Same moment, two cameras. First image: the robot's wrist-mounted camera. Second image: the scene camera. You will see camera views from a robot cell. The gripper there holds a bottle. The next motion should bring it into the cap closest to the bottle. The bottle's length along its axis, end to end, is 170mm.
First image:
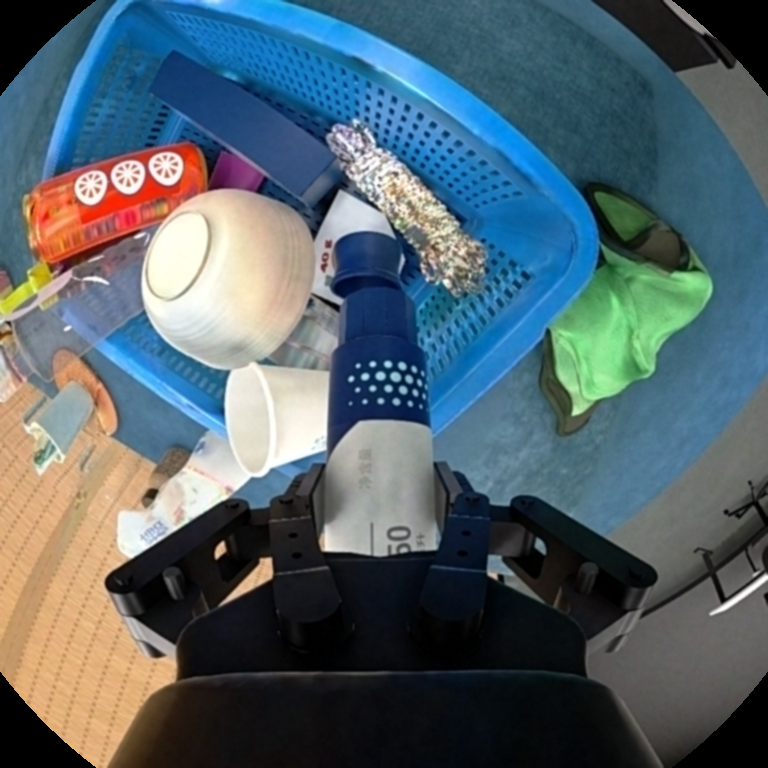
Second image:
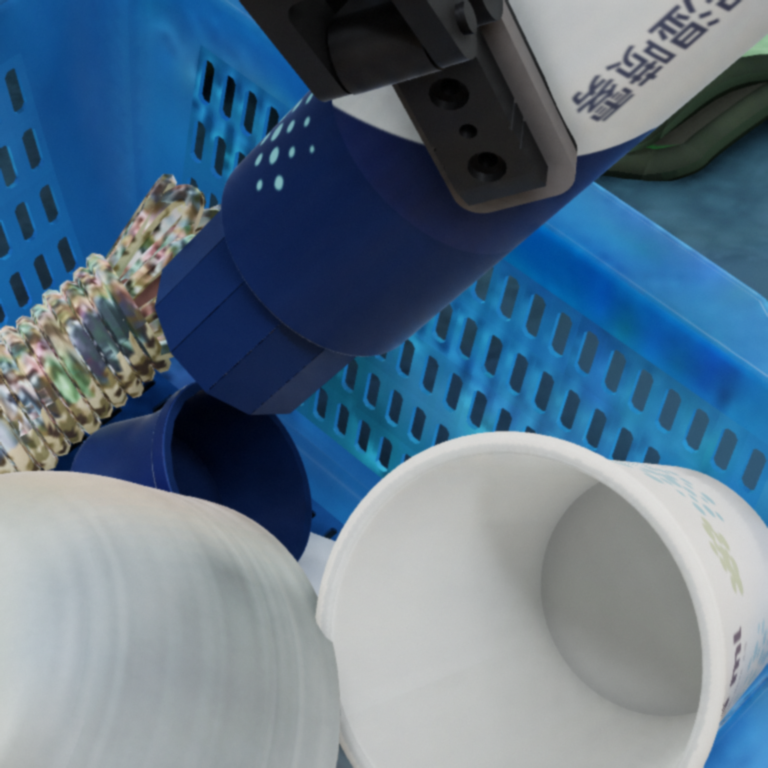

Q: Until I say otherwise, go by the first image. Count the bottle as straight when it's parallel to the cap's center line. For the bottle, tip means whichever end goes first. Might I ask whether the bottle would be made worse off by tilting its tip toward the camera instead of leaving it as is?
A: No
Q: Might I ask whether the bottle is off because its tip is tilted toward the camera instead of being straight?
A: No
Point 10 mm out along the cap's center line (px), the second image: [272, 463]
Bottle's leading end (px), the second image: [239, 331]
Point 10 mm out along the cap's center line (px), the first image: [365, 304]
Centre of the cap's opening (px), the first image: [366, 290]
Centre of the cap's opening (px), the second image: [240, 477]
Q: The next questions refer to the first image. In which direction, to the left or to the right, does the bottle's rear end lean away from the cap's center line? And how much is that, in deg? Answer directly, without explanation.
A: Right, 1 degree
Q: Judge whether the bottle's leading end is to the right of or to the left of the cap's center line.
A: Right
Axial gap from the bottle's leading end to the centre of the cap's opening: 25.0 mm
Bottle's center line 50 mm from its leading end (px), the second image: [377, 200]
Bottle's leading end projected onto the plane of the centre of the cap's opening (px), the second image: [157, 372]
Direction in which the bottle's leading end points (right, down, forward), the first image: [-0.01, -0.93, 0.37]
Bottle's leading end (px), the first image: [378, 309]
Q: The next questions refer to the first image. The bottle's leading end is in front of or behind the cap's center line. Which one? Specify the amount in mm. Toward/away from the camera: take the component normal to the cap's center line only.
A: In front, 29.9 mm
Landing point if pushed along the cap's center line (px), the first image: [379, 269]
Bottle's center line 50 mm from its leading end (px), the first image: [378, 395]
